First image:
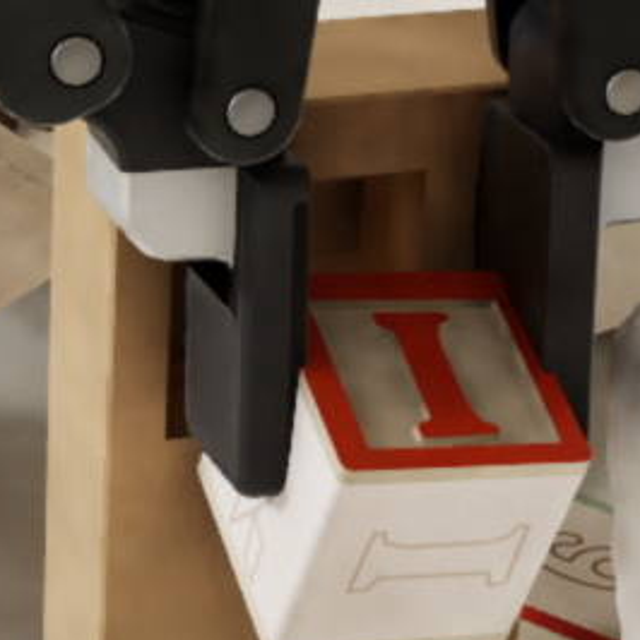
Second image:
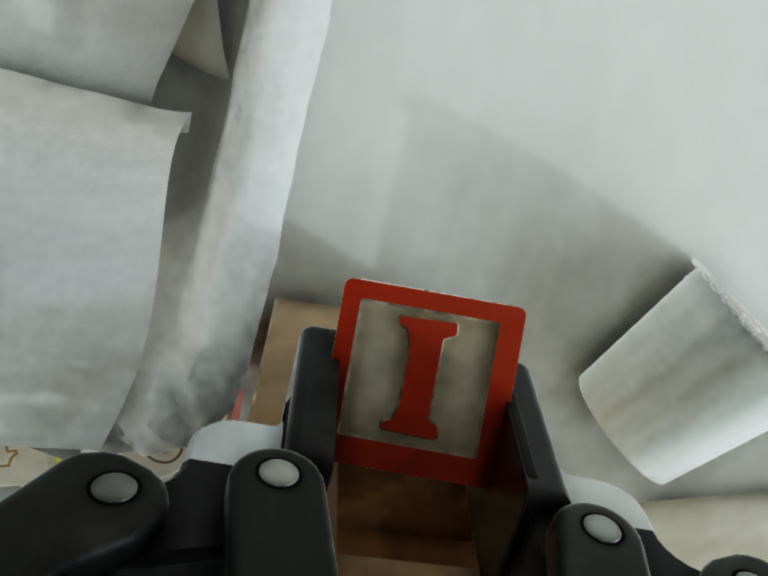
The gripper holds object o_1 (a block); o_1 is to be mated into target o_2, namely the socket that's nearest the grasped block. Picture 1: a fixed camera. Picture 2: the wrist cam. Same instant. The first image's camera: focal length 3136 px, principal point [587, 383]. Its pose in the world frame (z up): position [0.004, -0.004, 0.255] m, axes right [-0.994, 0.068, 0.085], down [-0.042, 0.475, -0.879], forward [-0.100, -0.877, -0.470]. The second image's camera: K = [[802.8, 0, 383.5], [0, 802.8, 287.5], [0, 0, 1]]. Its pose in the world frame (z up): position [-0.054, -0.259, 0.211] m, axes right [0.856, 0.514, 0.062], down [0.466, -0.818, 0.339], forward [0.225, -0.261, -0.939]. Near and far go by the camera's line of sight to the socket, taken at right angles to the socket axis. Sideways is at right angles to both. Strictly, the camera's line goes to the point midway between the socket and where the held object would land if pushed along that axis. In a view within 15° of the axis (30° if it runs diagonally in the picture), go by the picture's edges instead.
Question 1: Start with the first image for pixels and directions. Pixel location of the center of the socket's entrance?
[295, 305]
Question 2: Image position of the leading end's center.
[348, 368]
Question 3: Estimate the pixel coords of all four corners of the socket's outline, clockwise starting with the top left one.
[174, 194], [427, 169], [408, 408], [164, 440]
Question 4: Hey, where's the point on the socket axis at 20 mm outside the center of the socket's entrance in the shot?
[360, 385]
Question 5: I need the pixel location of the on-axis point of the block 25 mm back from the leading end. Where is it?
[417, 531]
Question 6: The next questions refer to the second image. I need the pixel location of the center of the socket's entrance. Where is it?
[421, 505]
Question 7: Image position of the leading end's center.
[402, 453]
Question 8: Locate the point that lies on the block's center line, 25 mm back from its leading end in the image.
[427, 315]
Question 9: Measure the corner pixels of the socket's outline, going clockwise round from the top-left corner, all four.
[337, 448], [489, 467], [523, 574], [336, 553]
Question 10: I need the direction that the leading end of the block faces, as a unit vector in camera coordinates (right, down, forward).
[-0.17, 0.98, 0.01]
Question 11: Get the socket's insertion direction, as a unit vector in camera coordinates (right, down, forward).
[-0.17, 0.93, 0.32]
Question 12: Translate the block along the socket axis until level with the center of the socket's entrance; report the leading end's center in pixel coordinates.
[396, 485]
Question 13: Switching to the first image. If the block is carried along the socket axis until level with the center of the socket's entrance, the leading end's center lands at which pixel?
[327, 342]
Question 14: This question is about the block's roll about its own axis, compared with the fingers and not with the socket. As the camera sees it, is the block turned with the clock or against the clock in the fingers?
with
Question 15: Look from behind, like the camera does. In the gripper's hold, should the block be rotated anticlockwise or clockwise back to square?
It should be rotated anticlockwise by 6.9 degrees.
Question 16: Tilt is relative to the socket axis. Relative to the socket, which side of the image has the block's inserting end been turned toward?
Right
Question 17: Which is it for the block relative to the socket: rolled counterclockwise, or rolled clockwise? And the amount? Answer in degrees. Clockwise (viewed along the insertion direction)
clockwise, 6.4°
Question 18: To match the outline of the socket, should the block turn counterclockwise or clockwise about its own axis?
counterclockwise
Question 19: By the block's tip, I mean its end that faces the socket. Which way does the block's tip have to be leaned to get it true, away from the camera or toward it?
Away
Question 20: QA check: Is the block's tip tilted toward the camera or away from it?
The tip is tilted 13.9° toward the camera.
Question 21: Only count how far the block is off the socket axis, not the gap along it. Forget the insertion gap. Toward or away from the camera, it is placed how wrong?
Too far away from the camera
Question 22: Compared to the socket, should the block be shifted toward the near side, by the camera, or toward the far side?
Toward the near side, 7 mm.
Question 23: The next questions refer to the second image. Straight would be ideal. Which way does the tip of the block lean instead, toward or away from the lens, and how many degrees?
Toward the lens, 18.3°
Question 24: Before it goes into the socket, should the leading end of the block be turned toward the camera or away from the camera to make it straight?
away
